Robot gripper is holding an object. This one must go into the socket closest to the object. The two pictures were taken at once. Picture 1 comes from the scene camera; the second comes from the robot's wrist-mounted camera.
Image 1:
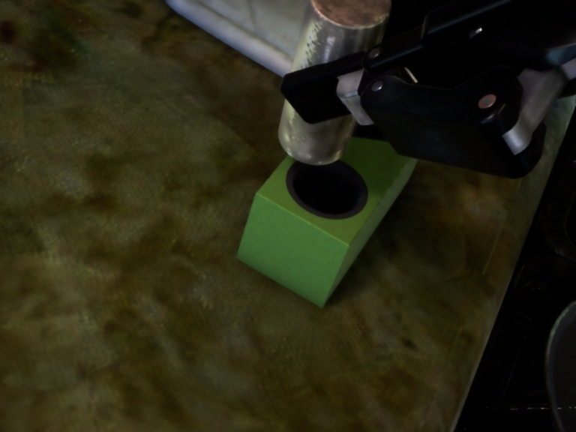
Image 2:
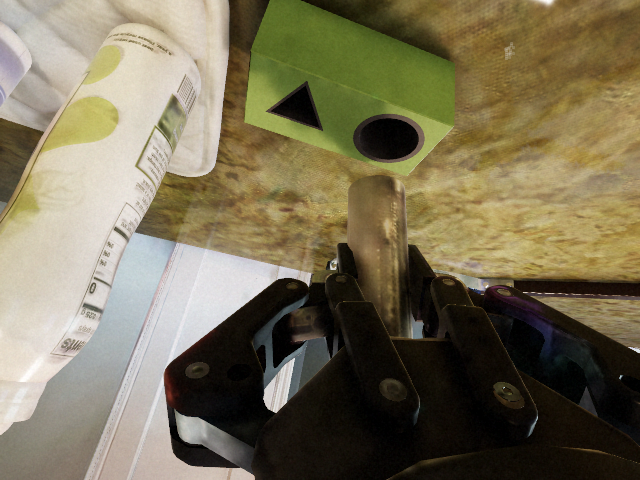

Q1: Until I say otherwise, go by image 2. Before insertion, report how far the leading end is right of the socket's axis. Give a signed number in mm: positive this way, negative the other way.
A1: -3.1

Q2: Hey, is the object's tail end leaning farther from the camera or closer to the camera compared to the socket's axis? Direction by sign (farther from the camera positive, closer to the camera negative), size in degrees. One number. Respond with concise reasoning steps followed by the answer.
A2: If it were straight, the object would be seen about 56° from end-on
It's seen about 60° from end-on
Its tail end leans 60 - 56 = 4° farther from the camera, so its leading end points closer to the camera
Answer: 4

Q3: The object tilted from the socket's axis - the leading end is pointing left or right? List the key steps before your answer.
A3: Leading end at (376, 189)
50 mm back along its center line: (378, 281)
If it were straight, that would be at (365, 278)
The difference has a component of 13.4 px right
At about 2.14 px/mm, that's 13.4 / 2.14 = 6.3 mm
Its tail end leans asin(6.3 / 50) = 7° that way, so its leading end points left
Answer: Left

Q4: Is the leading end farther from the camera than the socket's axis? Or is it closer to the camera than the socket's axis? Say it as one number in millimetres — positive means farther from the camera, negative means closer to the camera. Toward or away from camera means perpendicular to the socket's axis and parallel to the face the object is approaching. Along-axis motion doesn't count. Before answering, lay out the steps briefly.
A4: Image 2: leading end at (376, 189), socket at (388, 140)
Image 1: leading end at (313, 137), socket at (327, 186)
Let g be the gap along the axis, d the offset away from image 2's camera, and s the offset to the right in image 2
s ≈ -3.1 mm
In image 2 it looks 25.4 mm out along the axis: 0.74 g + 0.67 d + 0.01 s = 25.4
In image 1 it looks -12.7 mm across the axis (right is positive): -0.99 d + 0.16 s = -12.7
Solving: g = 23.2 mm, d = 12.3 mm
Answer: 12.3

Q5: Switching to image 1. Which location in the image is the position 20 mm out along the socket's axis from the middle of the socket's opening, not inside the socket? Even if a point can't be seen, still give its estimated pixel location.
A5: (339, 154)

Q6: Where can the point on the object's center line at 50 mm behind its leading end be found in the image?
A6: (335, 54)

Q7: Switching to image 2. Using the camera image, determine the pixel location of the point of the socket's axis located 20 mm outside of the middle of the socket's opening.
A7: (384, 171)

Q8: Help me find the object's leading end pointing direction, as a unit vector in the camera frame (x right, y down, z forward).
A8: [0.04, -0.93, 0.37]

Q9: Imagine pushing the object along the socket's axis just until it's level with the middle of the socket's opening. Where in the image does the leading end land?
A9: (380, 155)

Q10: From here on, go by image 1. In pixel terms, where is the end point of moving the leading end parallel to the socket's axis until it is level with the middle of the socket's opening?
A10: (300, 174)
